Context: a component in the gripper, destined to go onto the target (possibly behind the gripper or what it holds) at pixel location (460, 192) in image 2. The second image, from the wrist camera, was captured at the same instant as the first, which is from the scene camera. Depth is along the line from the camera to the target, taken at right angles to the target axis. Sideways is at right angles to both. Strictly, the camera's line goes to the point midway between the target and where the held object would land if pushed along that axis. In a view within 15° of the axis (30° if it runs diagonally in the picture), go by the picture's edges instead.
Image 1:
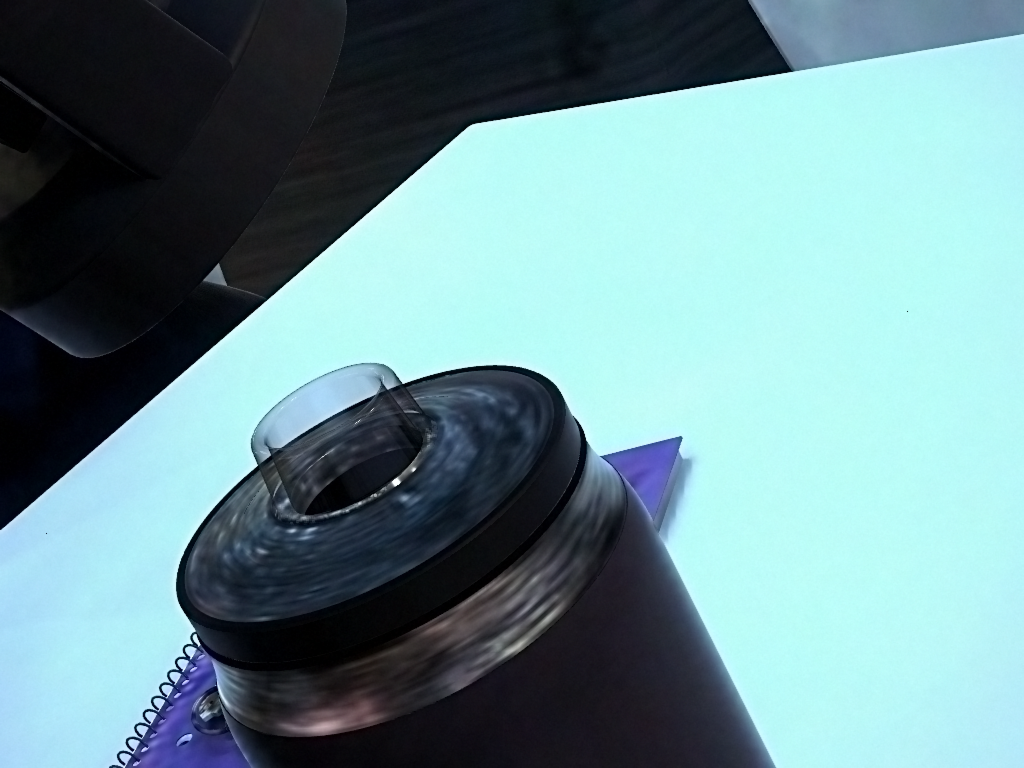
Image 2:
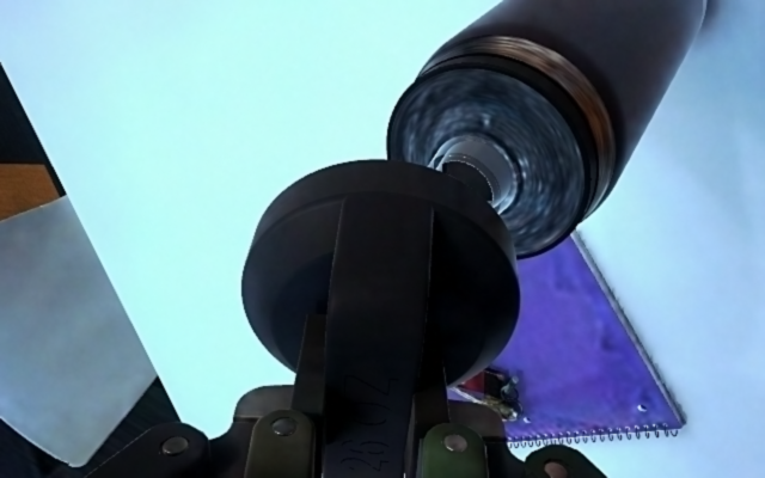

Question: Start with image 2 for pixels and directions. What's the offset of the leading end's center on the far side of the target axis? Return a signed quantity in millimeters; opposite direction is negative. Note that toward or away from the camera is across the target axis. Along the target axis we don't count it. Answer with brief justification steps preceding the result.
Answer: Image 2: leading end at (382, 271), target at (460, 192)
Image 1: leading end at (197, 161), target at (320, 406)
Let g be the gap along the axis, d the offset away from image 2's camera, and s the offset to the right in image 2
s ≈ -1.7 mm
In image 2 it looks 31.3 mm out along the axis: 0.61 g + 0.79 d = 31.3
In image 1 it looks 45.1 mm out along the axis: 0.93 g + 0.36 d + 0.08 s = 45.1
Solving: g = 47.5 mm, d = 2.9 mm
Answer: 2.9

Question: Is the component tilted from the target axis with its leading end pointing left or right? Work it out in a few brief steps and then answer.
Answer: Leading end at (382, 271)
50 mm back along its center line: (368, 414)
If it were straight, that would be at (279, 387)
The difference has a component of 83.9 px right
At about 4.32 px/mm, that's 83.9 / 4.32 = 19.4 mm
Its tail end leans asin(19.4 / 50) = 23° that way, so its leading end points left
Answer: left

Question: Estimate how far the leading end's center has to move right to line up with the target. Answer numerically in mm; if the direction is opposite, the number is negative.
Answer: 1.7
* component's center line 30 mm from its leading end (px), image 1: (45, 55)
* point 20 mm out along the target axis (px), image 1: (266, 310)
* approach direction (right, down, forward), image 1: [0.42, 0.81, 0.40]
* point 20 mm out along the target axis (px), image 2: (433, 222)
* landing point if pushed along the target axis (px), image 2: (451, 194)
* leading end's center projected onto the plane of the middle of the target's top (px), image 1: (329, 395)

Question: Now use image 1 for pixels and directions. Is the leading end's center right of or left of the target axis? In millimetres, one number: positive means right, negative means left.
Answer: 2.2

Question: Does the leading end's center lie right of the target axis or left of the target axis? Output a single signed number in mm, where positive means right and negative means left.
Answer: 2.2
